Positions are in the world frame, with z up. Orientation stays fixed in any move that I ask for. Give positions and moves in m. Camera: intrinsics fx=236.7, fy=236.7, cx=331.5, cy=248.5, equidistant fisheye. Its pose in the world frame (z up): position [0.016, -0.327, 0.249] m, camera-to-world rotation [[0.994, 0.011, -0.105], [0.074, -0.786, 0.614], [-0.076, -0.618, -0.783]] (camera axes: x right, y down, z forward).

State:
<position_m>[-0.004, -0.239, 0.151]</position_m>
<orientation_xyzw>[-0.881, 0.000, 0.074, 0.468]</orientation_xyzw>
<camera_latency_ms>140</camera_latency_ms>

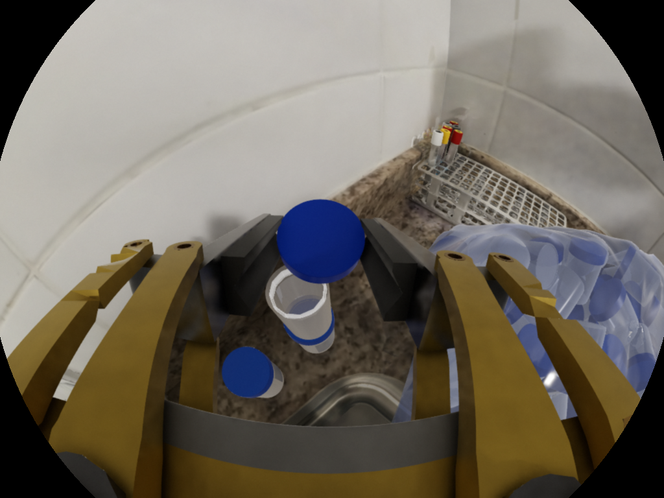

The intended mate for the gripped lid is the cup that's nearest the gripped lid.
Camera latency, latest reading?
140 ms
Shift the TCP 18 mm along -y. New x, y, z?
[-0.004, -0.257, 0.151]
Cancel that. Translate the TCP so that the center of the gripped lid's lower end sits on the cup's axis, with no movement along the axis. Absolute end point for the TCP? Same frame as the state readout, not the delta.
[-0.024, -0.247, 0.151]
